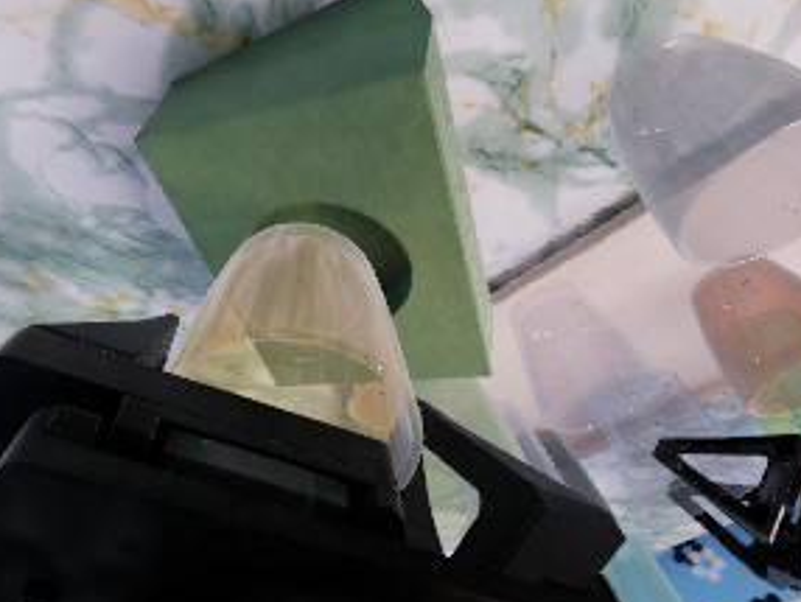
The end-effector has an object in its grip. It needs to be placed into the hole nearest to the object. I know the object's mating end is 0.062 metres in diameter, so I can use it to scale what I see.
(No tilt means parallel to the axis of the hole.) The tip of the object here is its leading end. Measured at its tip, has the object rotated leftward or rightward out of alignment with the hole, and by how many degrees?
Leftward, 6°
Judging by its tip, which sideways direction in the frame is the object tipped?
Left
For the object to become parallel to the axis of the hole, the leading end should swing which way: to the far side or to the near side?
Near side
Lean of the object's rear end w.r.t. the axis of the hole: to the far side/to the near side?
Near side
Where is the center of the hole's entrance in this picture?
[324, 273]
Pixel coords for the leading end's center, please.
[300, 287]
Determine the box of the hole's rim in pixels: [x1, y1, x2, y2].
[241, 202, 412, 331]
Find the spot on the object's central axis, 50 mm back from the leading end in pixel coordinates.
[291, 375]
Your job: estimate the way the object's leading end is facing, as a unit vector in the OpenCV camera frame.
[0.06, -0.56, 0.82]
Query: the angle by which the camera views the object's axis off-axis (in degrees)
33°
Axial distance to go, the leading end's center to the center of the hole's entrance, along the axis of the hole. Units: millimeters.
9.7 mm
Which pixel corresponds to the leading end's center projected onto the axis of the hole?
[320, 290]
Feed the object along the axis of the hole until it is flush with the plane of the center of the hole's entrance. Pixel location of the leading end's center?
[305, 269]
